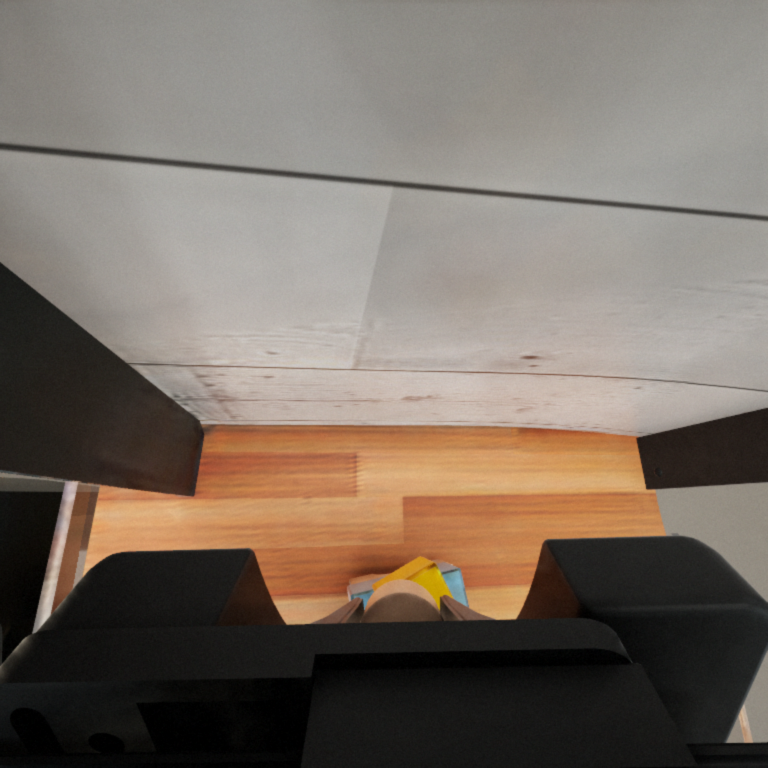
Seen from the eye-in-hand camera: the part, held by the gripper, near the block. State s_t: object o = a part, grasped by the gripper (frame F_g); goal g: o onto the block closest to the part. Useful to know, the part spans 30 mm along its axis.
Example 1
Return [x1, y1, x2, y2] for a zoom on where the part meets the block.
[230, 488, 510, 768]
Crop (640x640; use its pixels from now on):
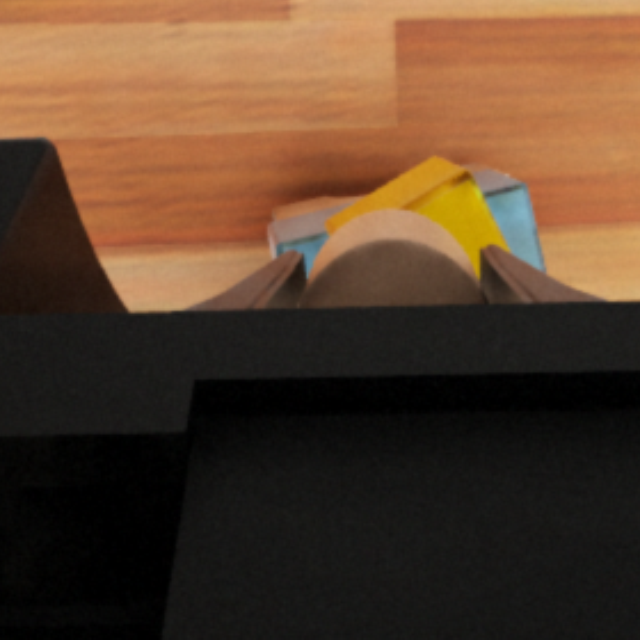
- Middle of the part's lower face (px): (392, 304)
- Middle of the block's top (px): (441, 278)
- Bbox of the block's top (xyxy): [340, 167, 541, 397]
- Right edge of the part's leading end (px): (481, 305)
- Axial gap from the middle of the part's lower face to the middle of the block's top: 29.1 mm
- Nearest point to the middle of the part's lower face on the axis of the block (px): (484, 317)
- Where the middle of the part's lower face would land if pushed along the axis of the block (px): (363, 266)
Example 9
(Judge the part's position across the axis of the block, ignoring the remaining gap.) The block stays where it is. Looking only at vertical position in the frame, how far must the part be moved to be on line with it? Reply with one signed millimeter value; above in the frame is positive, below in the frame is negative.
-2.5 mm
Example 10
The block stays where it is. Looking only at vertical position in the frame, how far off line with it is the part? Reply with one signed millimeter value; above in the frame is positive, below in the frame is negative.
+2.5 mm
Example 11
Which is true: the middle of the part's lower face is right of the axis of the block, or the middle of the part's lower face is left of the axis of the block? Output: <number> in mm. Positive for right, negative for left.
-15.5
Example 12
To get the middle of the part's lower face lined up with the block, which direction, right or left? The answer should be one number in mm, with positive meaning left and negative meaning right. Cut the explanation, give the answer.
-15.5
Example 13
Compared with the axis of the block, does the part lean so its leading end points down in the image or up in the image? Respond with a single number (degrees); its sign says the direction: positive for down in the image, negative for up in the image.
1
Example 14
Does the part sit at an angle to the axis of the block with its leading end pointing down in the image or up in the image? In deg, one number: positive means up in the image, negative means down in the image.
-1
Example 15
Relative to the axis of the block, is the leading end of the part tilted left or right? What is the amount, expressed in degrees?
Right, 11 deg
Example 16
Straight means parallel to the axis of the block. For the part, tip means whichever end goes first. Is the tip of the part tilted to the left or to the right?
The tip is tilted to the right.
